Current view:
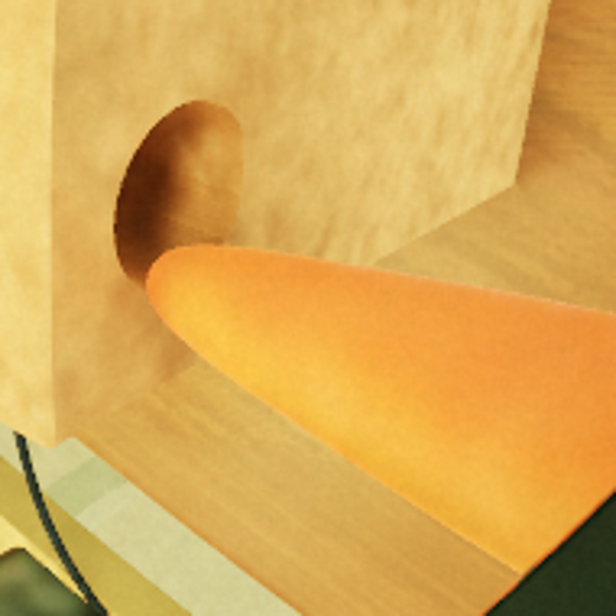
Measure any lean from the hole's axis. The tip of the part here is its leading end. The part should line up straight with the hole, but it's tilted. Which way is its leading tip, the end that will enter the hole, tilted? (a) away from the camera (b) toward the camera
b
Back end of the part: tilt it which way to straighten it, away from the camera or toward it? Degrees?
Toward the camera, 3°
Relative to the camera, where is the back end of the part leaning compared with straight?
Away from the camera
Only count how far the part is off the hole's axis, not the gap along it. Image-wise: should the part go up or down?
Up
